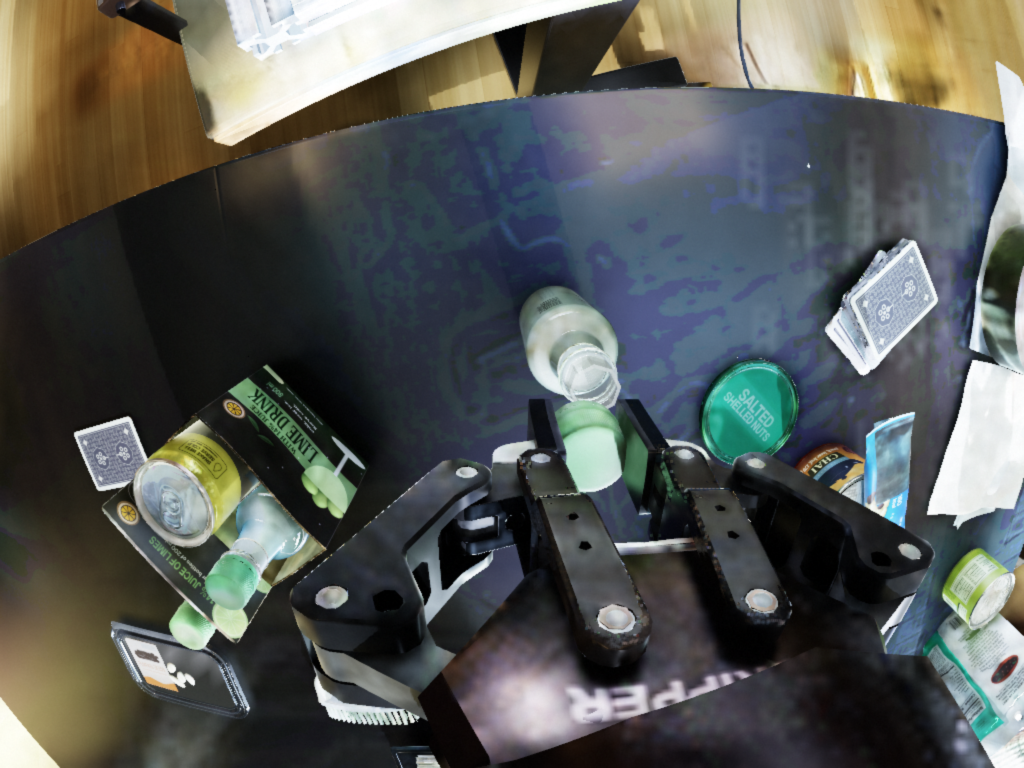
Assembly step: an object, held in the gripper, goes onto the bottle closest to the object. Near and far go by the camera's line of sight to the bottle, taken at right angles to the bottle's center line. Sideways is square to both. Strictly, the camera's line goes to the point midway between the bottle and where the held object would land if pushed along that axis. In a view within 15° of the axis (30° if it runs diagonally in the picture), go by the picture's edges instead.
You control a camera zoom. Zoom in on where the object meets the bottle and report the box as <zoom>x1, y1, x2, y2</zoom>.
<zoom>520, 350, 710, 540</zoom>
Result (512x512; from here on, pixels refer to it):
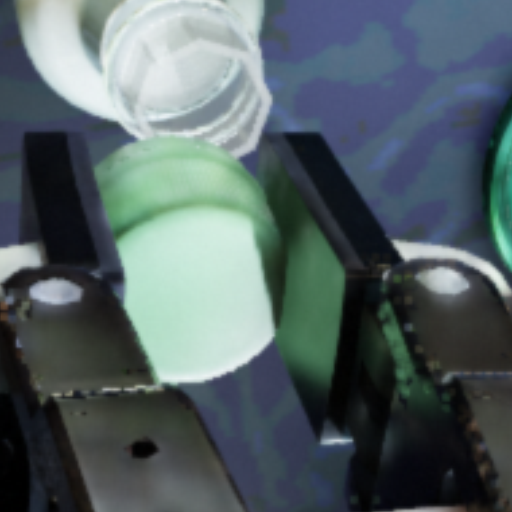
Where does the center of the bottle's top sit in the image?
(203,107)
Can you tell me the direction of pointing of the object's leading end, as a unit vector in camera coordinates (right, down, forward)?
[-0.04, -0.37, 0.93]
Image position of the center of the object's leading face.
(165,224)
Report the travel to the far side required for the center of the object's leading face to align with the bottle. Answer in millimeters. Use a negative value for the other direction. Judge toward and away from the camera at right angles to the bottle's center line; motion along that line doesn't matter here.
-0.9
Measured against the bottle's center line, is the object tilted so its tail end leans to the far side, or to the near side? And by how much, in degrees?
4° to the far side
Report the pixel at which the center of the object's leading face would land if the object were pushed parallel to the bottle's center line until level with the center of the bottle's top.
(134,146)
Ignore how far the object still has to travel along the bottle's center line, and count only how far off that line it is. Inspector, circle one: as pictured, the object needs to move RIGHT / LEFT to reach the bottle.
Right
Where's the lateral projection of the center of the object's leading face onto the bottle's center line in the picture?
(245,178)
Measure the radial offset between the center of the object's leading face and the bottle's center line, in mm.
11.7
